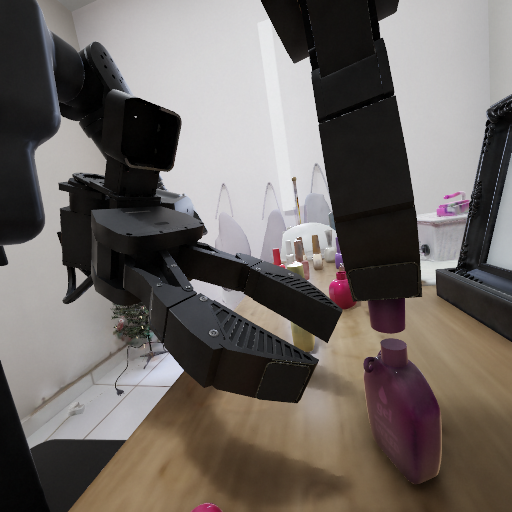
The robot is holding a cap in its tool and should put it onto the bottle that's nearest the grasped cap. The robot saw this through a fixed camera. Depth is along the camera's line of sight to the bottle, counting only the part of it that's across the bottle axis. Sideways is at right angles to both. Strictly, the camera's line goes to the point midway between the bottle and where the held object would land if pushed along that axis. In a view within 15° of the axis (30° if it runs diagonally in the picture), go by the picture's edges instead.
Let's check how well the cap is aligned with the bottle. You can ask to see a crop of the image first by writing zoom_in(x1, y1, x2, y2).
zoom_in(330, 280, 430, 380)
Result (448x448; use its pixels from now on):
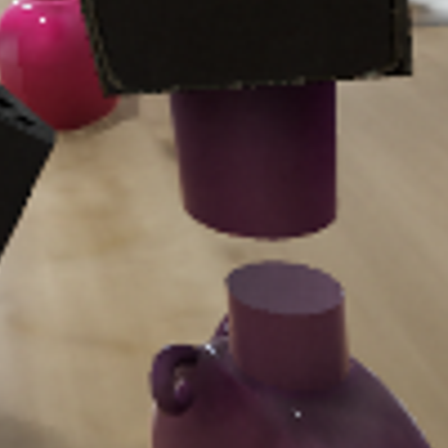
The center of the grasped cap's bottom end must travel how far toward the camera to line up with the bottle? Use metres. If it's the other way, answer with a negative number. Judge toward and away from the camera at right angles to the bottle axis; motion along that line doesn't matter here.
0.0003
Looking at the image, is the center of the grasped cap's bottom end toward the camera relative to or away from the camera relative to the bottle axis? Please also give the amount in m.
away, 0.0003 m
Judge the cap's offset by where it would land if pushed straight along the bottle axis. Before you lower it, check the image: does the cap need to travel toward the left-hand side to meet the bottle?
No
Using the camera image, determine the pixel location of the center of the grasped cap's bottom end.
(257, 211)
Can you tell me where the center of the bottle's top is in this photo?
(283, 286)
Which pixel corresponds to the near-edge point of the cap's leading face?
(259, 242)
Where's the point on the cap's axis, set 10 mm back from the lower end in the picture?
(251, 124)
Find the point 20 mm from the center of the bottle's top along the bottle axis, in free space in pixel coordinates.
(269, 113)
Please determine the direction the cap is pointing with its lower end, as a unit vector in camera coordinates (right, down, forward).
[0.14, 0.98, 0.13]
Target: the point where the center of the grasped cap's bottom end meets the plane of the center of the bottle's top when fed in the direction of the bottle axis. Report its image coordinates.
(263, 283)
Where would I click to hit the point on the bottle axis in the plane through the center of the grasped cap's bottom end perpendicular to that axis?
(277, 213)
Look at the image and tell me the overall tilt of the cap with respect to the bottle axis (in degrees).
1°
